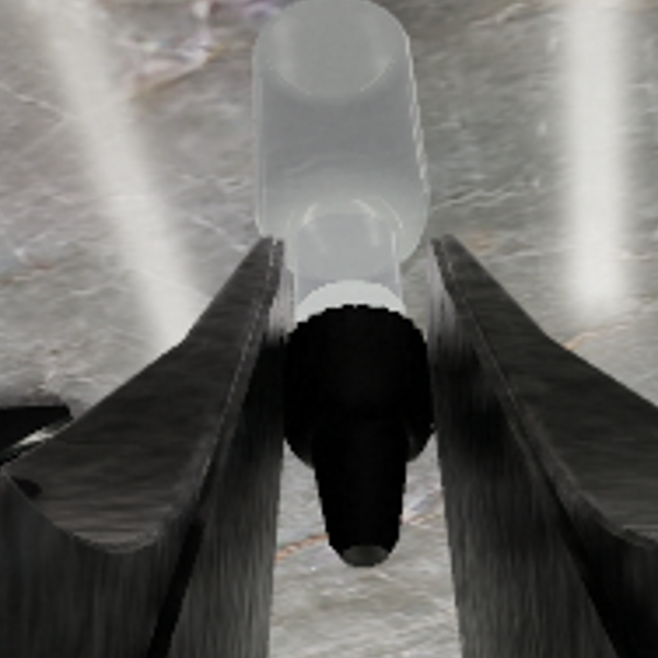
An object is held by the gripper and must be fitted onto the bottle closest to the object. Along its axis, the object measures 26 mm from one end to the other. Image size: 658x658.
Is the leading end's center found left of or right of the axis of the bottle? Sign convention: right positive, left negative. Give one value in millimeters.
0.3
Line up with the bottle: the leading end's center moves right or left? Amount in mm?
Left, 0.3 mm
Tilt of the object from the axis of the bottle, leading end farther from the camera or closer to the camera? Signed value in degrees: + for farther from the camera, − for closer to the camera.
2
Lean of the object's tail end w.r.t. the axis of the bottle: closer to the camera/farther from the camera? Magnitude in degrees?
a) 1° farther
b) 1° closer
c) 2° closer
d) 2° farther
c
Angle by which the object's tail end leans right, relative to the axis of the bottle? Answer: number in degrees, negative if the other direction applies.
-1
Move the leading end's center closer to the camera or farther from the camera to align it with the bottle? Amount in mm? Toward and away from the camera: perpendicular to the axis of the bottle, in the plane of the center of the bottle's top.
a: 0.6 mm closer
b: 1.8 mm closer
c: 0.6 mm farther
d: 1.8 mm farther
b
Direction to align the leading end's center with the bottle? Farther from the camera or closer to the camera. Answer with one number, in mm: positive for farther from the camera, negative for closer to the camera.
-1.8
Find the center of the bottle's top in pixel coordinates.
(349,315)
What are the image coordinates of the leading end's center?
(355,349)
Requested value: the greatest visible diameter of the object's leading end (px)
144 px
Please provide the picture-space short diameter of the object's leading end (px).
89 px
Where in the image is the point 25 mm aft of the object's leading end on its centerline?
(364,552)
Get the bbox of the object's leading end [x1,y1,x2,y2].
[283, 303, 426, 392]
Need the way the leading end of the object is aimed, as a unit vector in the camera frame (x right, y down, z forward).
[-0.03, -0.63, 0.78]
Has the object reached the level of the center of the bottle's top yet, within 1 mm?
No
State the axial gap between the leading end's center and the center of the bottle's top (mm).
3.3 mm
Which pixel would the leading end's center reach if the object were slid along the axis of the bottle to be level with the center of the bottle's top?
(353,325)
